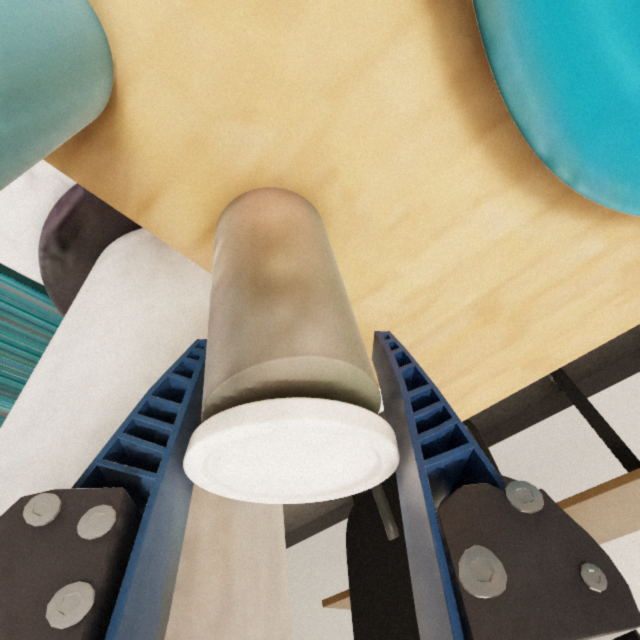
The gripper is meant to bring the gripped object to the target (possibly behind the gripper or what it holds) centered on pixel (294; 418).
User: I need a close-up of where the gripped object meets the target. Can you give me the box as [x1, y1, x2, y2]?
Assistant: [190, 290, 540, 640]
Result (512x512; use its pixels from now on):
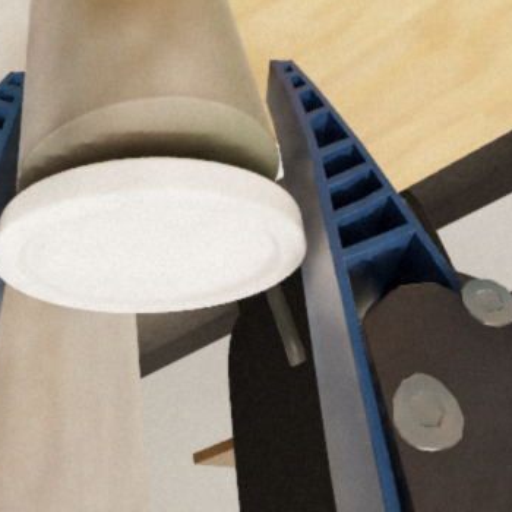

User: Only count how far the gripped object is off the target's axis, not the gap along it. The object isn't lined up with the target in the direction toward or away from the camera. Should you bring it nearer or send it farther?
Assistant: Nearer

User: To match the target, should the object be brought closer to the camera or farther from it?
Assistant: Closer

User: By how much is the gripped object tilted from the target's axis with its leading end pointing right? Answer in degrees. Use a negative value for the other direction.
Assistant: 7

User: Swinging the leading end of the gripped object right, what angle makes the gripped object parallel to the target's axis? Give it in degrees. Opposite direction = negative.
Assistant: -7

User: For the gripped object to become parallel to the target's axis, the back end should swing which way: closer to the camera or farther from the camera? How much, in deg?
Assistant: closer, 6°

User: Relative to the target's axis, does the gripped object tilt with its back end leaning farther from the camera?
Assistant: yes

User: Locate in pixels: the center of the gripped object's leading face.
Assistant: (151, 231)

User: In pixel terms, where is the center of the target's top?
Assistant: (153, 188)

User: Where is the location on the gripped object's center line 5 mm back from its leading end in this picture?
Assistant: (151, 266)

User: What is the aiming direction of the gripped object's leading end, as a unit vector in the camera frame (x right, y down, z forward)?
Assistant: [-0.04, -0.74, 0.67]

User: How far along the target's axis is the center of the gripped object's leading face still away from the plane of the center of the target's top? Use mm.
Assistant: 6 mm

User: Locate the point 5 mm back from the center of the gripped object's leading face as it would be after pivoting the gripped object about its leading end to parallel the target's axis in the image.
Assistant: (155, 264)

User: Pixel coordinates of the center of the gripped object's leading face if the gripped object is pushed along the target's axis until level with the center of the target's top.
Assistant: (147, 197)

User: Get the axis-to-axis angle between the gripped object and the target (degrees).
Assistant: 9°
